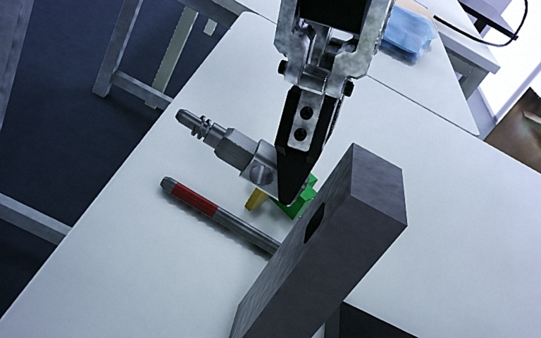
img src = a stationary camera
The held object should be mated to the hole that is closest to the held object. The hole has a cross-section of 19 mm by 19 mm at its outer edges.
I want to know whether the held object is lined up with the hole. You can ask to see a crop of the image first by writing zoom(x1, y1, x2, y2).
zoom(210, 80, 420, 290)
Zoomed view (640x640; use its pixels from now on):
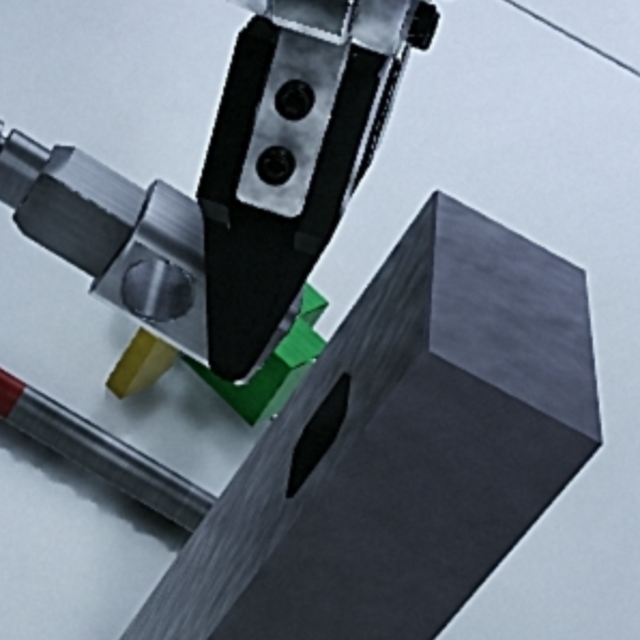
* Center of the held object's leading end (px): [274, 328]
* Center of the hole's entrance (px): [318, 433]
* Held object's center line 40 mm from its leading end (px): [63, 199]
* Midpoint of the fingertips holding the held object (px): [239, 356]
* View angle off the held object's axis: 78°
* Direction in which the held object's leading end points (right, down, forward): [0.84, 0.52, 0.15]
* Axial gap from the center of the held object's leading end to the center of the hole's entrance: 12.5 mm
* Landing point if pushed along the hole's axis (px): [341, 364]

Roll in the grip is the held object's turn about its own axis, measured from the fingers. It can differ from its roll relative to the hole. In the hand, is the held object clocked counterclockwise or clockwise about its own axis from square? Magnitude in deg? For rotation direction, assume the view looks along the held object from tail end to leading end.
Clockwise, 1°

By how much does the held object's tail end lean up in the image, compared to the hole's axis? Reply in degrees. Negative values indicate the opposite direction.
3

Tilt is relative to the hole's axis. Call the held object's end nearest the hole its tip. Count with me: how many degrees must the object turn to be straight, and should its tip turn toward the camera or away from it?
2 degrees, toward the camera.

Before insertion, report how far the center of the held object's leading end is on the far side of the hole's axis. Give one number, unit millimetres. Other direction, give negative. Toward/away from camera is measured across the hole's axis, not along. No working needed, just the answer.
8.5

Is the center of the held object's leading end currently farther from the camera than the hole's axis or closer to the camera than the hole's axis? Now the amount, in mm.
Farther, 8.5 mm
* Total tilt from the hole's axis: 4°
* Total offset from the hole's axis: 14.3 mm
